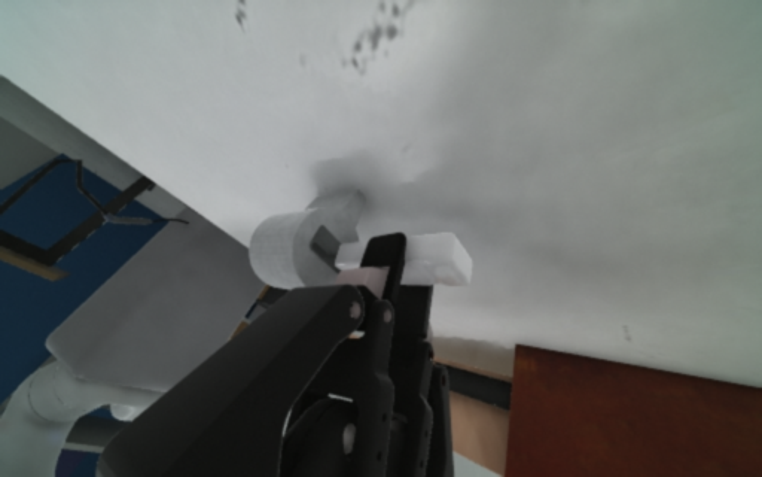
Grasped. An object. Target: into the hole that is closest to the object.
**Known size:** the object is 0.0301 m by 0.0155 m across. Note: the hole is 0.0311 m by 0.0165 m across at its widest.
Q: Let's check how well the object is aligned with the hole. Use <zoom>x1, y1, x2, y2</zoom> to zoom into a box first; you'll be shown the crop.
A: <zoom>270, 150, 500, 380</zoom>
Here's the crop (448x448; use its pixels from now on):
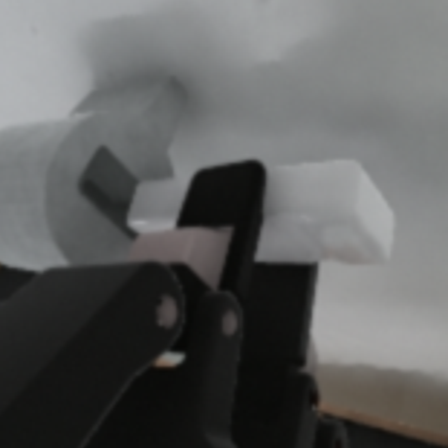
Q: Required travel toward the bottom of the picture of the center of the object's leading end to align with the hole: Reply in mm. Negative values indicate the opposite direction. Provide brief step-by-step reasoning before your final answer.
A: Leading end at (158, 222), hole at (120, 195)
Gap along the axis ≈ 3.3 mm
Pushed straight in, it lands at (151, 221)
Its miss has a component of 24.8 px toward the bottom of the picture
Scale that way ≈ 3.18 px/mm
Offset = 24.8 / 3.18 = 7.8 mm
Answer: -7.8
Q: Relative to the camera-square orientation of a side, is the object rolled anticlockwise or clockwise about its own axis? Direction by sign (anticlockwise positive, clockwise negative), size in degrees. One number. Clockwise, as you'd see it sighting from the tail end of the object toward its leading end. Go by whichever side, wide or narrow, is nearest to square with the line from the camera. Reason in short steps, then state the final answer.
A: Across its leading end, its midline runs from (152, 243) to (165, 201)
Square to the camera, that would run from (159, 245) to (158, 199)
So it's rolled about 26° clockwise
Answer: -26
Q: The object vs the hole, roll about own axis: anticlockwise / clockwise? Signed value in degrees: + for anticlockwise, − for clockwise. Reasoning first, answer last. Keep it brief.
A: Across its leading end, its midline runs from (152, 243) to (165, 201)
Matched to the hole, that would run from (150, 241) to (167, 203)
So it's rolled about 9° anticlockwise
Answer: 9
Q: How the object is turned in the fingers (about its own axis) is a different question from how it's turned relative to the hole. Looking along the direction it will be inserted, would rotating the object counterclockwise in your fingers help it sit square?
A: No
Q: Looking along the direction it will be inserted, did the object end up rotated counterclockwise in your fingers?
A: Yes
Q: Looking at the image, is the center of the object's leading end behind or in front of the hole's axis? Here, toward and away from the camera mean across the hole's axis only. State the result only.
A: Behind
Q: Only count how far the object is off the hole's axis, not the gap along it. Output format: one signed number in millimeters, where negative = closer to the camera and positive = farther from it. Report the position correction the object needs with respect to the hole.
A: -13.9
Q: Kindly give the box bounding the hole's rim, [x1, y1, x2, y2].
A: [73, 141, 159, 246]
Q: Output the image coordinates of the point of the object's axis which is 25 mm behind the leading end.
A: (221, 220)
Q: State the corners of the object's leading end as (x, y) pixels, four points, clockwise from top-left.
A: (136, 180), (190, 221), (179, 260), (120, 223)
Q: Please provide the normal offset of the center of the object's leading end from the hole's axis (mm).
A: 15.9
